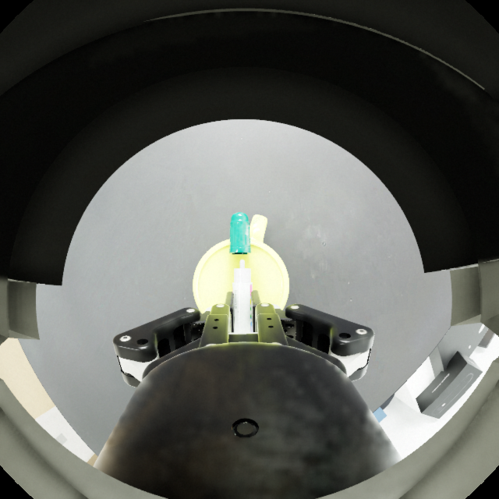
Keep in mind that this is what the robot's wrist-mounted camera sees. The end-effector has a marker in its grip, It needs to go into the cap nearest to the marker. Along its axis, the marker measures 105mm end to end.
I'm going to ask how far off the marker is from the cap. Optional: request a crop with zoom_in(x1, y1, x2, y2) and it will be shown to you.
zoom_in(190, 200, 290, 300)
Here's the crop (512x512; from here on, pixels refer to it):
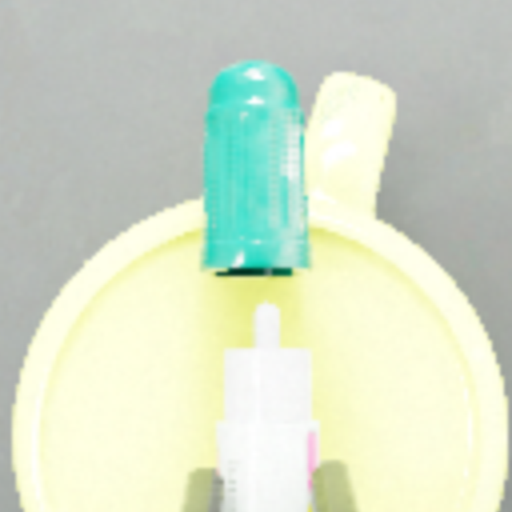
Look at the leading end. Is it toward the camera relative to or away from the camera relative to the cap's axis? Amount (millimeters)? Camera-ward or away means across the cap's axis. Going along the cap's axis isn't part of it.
Unclear from this view: probably between 21.0 mm toward and 7.0 mm away. I'd look again from closer, or from another side.
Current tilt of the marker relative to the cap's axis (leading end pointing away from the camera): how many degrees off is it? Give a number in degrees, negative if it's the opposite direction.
0
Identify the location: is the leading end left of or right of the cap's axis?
right
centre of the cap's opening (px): [256, 273]
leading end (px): [267, 302]
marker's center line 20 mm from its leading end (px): [269, 429]
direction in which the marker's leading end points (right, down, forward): [-0.02, -0.99, 0.11]
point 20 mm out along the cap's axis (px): [258, 398]
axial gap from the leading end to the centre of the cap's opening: 4.9 mm
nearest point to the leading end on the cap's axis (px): [256, 303]
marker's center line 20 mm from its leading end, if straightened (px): [269, 429]
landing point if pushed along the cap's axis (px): [266, 271]
